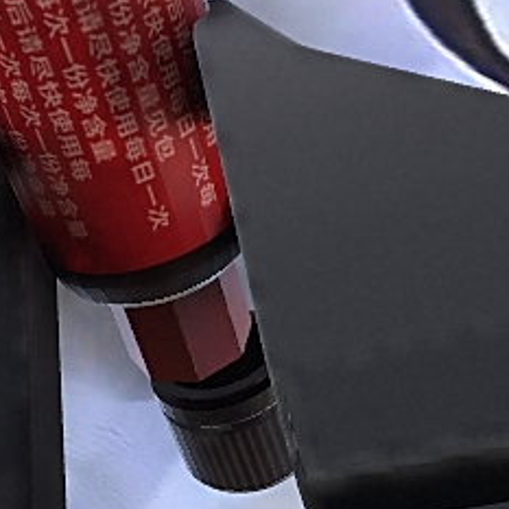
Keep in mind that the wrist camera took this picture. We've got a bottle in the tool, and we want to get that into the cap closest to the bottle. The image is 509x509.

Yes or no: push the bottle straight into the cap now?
No. Swing the bottle's tail end 5.9° to the far side, pivoting on its leading end. Shift the bottle 2.7 mm right and 6.5 mm to the far side. Then guide it straight in.
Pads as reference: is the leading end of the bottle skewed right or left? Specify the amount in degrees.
0.4° right
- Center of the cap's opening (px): (218, 352)
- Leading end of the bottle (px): (190, 339)
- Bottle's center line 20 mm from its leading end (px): (143, 204)
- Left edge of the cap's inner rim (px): (164, 372)
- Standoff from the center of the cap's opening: 7.7 mm
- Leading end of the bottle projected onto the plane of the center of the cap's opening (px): (209, 387)
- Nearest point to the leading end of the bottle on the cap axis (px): (201, 305)
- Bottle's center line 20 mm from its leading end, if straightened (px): (136, 198)
